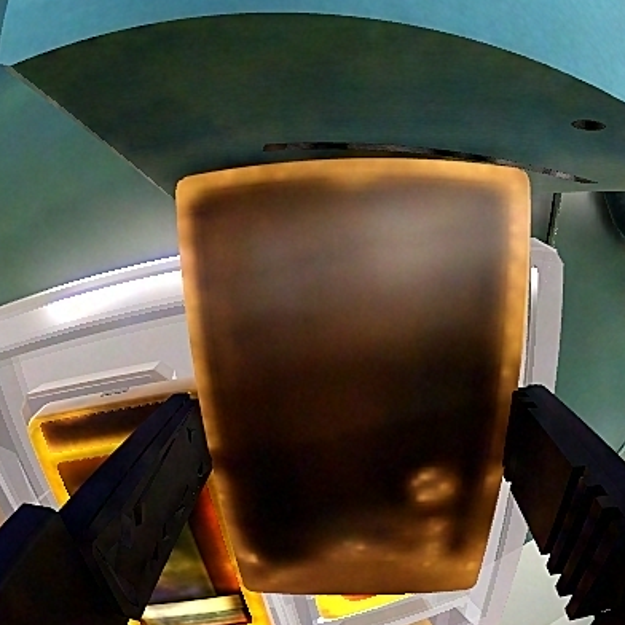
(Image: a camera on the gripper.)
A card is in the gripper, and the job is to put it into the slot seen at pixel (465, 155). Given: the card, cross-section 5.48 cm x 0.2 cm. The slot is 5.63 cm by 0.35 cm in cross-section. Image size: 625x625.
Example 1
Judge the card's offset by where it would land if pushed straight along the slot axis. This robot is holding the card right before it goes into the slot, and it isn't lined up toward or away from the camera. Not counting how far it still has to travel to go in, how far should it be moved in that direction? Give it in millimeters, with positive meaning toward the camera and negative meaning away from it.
-5.9 mm
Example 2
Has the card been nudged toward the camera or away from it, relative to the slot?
Toward it
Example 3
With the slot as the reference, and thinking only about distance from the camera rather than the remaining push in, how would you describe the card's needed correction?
Further from the camera
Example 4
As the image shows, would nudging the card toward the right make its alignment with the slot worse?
No
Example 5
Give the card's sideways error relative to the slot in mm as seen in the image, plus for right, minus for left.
-17.4 mm
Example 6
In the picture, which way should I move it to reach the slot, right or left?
right
